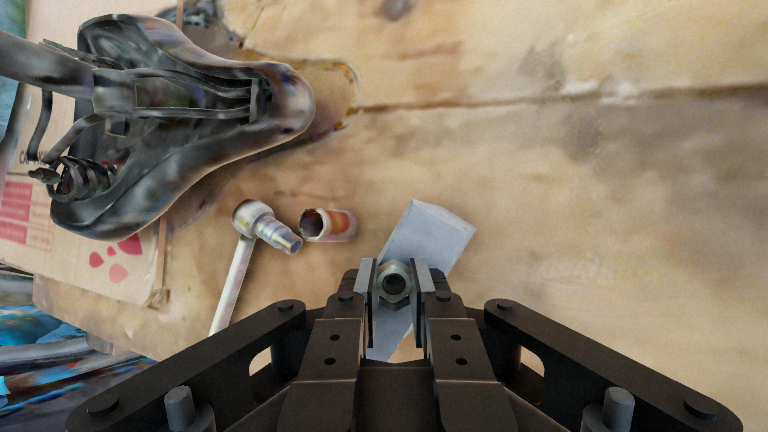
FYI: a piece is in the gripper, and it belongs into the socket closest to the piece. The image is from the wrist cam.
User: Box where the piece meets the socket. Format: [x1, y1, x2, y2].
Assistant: [320, 210, 470, 360]
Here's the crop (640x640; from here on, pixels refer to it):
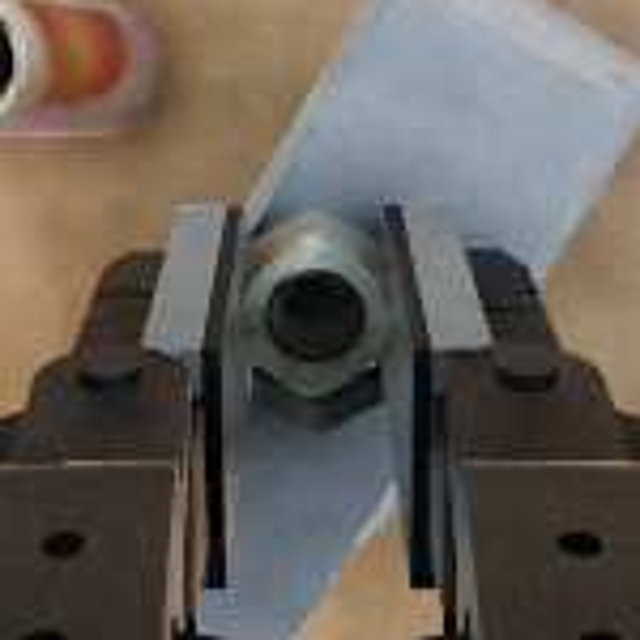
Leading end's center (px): [313, 282]
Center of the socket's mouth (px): [319, 360]
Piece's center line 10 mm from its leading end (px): [314, 315]
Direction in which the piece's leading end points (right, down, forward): [0.02, -0.16, 0.99]
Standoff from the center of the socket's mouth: 3.9 mm
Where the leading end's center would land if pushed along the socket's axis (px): [313, 268]
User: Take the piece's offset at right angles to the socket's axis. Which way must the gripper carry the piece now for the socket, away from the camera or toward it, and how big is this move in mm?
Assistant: Away from the camera, 10.8 mm.
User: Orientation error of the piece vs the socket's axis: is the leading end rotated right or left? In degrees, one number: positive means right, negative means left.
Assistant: 0
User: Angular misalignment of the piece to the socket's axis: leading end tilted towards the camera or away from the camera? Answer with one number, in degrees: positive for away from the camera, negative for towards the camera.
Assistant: 3
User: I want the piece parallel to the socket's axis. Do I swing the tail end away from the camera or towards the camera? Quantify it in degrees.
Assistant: Away, 3 degrees
